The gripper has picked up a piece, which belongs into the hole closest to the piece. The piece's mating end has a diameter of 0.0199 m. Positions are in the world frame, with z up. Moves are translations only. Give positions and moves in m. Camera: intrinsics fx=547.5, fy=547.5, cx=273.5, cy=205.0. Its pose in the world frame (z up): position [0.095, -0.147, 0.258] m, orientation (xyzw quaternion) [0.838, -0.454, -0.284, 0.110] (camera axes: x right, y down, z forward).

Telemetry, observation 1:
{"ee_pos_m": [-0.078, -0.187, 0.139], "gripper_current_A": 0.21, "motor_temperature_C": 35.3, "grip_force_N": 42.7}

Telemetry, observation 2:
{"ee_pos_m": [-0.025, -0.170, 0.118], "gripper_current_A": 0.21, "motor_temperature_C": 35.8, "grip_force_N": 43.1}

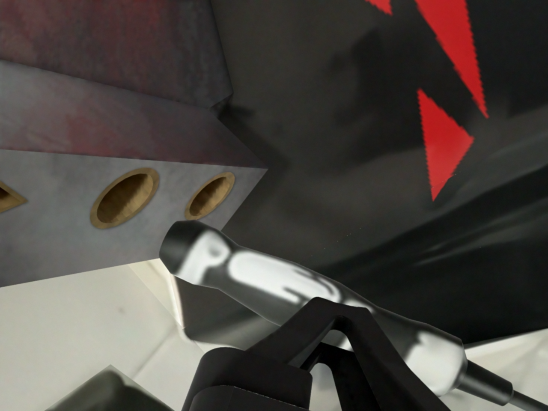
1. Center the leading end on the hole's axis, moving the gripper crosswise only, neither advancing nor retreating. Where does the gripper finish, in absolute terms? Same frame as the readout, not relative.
[-0.020, -0.168, 0.124]
